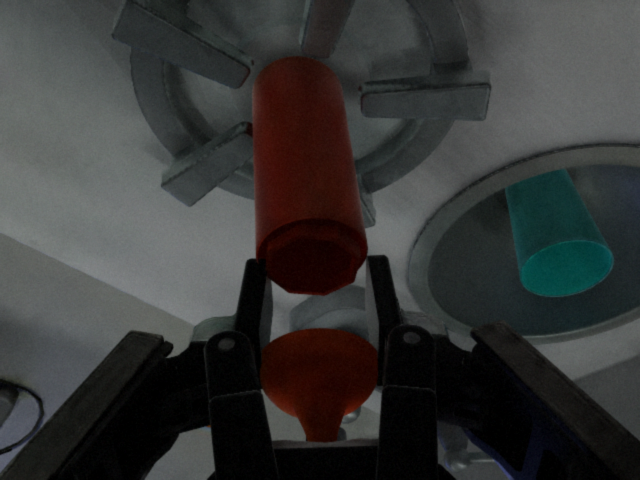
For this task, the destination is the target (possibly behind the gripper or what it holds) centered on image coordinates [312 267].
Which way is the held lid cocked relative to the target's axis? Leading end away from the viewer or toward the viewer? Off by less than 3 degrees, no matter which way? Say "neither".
away

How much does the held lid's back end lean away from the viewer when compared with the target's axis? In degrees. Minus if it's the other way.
-4

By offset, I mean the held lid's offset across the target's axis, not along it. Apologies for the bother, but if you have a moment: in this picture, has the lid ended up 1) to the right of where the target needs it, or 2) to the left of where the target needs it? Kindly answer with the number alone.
1

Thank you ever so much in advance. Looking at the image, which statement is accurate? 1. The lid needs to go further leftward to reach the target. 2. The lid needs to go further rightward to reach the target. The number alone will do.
1

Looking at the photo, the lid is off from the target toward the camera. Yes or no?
No

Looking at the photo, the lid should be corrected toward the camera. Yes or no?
Yes

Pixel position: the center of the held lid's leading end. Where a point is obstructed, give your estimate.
(318, 364)

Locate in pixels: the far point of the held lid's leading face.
(318, 398)

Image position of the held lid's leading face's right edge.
(380, 365)

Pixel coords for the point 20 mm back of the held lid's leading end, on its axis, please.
(318, 428)

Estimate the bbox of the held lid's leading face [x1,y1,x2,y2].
[256, 326, 380, 398]

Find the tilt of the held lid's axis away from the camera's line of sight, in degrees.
55 degrees

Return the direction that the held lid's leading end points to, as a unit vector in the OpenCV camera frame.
[0.00, -0.69, 0.72]

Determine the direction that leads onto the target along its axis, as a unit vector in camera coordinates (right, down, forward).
[-0.01, -0.75, 0.67]

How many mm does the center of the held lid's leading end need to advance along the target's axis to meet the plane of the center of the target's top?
27 mm

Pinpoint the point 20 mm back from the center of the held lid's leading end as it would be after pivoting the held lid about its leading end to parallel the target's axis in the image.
(319, 431)

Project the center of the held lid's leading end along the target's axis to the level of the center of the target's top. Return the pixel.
(318, 289)
